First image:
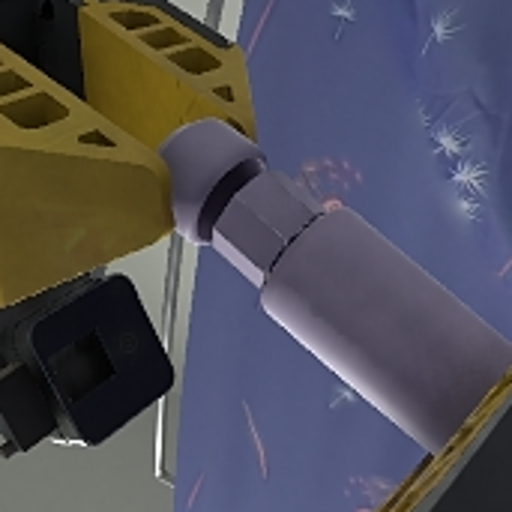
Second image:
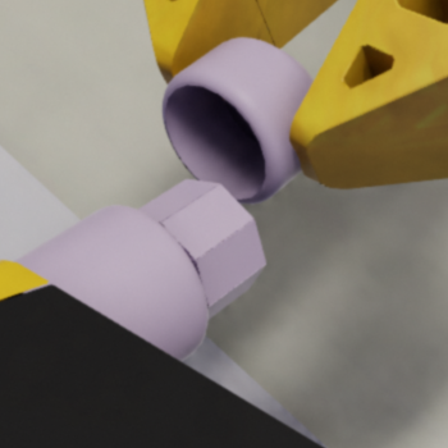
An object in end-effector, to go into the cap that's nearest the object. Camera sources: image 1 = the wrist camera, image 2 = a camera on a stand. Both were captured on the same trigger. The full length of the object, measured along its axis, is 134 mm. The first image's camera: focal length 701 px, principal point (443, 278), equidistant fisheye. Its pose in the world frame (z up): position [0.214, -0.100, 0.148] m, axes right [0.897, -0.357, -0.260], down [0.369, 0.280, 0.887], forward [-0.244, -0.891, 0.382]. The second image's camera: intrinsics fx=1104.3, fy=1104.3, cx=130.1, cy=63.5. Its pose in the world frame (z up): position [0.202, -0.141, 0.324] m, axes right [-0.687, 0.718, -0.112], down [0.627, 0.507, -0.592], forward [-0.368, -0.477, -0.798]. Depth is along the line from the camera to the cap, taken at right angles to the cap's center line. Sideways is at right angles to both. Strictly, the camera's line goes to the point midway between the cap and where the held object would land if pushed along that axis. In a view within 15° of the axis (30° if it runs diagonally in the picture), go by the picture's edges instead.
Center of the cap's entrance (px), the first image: (231, 200)
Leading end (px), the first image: (246, 208)
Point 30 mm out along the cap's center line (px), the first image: (358, 295)
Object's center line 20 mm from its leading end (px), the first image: (335, 285)
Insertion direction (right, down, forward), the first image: [-0.80, -0.58, 0.14]
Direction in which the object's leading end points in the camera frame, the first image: [-0.77, -0.64, 0.06]
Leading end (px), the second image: (217, 233)
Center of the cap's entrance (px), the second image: (214, 142)
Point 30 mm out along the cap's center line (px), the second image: (56, 264)
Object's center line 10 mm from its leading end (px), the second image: (166, 268)
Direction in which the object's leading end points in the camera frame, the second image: [0.71, -0.36, 0.60]
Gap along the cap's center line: 7.9 mm
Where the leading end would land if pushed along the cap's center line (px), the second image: (254, 202)
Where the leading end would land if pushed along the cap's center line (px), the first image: (213, 182)

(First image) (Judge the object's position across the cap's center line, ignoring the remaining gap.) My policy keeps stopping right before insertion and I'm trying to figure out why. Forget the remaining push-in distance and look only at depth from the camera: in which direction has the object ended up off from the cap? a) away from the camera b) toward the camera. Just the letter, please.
b

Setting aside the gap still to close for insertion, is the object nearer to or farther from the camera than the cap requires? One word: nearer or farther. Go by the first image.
nearer

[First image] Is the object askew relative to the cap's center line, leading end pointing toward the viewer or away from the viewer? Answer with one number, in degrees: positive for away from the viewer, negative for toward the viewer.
-5

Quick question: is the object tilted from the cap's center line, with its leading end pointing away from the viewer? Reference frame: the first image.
No

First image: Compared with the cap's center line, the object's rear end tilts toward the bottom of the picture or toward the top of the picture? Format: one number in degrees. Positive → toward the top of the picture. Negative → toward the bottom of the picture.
-4

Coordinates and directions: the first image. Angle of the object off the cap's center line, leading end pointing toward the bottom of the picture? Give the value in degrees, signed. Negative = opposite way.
-4

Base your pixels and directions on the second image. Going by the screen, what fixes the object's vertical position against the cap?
Bring it higher
